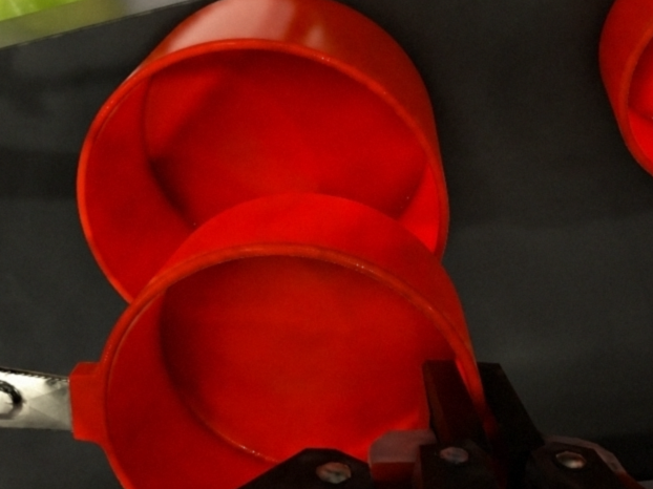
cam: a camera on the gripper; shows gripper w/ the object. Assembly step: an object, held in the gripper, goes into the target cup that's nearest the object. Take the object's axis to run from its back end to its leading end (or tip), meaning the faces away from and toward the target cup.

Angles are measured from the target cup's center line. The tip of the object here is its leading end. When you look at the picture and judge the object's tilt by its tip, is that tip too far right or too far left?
The tip is too far right.
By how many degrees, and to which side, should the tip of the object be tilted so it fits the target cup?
3° to the left
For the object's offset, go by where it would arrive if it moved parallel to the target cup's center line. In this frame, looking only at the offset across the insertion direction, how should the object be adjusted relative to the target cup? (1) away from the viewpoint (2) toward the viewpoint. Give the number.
2
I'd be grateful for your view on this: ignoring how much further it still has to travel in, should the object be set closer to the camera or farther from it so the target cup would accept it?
closer
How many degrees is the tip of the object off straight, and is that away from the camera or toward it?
10°, away from the camera
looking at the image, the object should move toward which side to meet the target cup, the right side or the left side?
the left side
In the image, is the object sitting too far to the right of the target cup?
Yes
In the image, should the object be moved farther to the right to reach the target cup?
No
